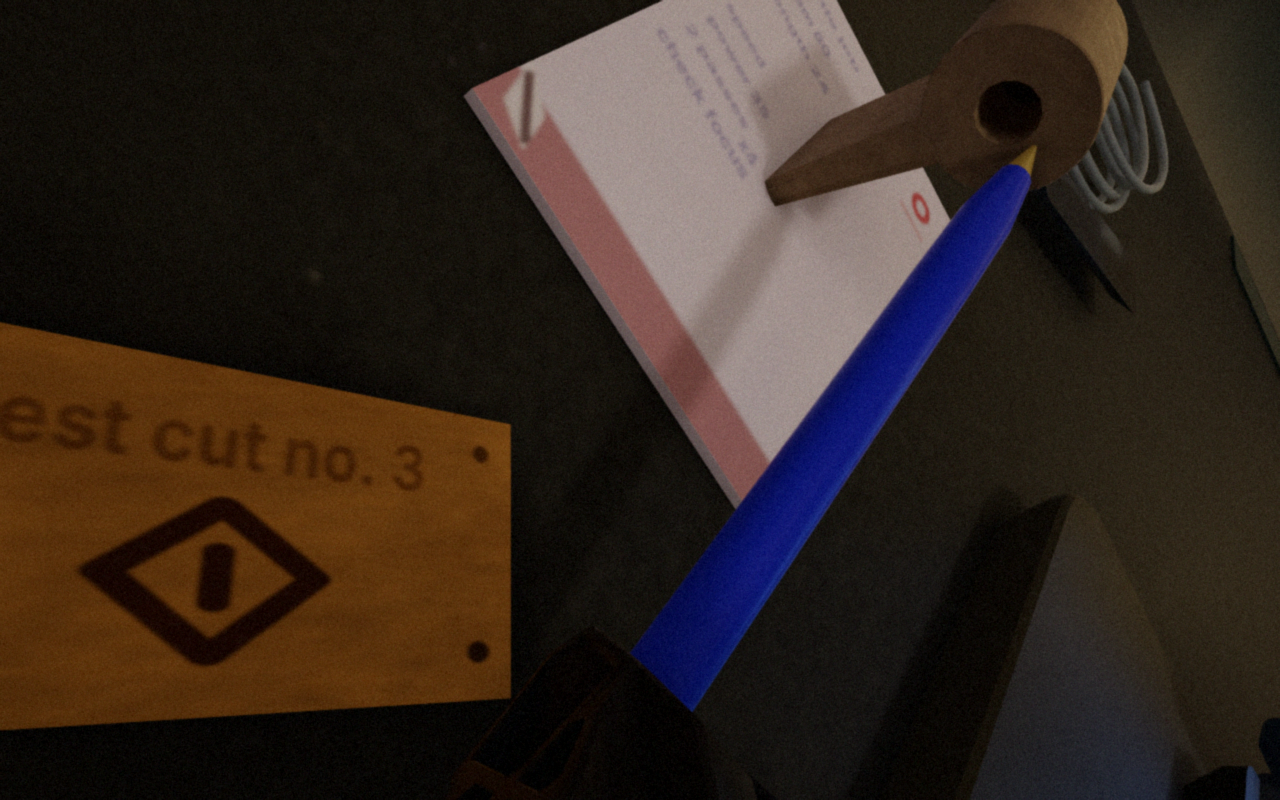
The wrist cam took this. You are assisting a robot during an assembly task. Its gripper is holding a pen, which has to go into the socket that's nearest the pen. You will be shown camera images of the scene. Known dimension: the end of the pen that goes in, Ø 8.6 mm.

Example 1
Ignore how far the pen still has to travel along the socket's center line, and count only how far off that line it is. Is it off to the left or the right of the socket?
right
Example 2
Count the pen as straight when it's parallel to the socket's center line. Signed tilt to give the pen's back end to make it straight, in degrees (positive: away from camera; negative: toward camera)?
-13°
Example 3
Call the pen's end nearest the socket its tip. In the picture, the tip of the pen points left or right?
right
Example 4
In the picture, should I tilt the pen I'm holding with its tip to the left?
Yes
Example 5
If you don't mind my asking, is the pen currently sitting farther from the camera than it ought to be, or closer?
farther
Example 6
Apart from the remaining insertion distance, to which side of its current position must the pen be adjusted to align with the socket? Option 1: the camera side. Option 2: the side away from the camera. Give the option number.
1
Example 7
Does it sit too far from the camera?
Yes.
